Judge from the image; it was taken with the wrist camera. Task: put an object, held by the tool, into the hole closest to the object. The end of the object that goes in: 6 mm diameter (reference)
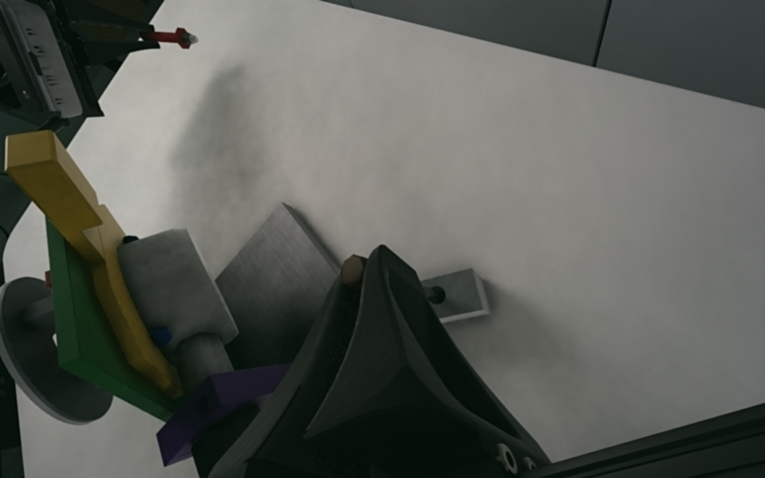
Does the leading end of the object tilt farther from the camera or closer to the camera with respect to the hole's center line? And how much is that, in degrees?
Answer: closer, 12°

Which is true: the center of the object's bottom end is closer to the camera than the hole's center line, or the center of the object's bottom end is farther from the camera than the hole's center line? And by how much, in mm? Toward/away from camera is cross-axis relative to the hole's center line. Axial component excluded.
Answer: farther, 1.6 mm

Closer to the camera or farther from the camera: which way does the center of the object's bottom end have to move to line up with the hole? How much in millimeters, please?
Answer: closer, 1.6 mm

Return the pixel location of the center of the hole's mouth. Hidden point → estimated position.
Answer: [436, 295]

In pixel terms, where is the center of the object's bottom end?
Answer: [432, 293]

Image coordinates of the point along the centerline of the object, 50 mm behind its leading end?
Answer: [368, 275]

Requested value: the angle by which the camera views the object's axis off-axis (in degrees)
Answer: 30°

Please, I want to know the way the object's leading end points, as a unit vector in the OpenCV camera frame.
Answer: [0.61, 0.27, 0.75]

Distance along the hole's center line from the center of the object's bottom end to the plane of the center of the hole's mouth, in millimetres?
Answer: 2.7 mm

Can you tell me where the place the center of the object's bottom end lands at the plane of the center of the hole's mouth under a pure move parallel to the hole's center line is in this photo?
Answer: [433, 293]

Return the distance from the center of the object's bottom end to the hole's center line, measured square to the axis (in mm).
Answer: 1.6 mm
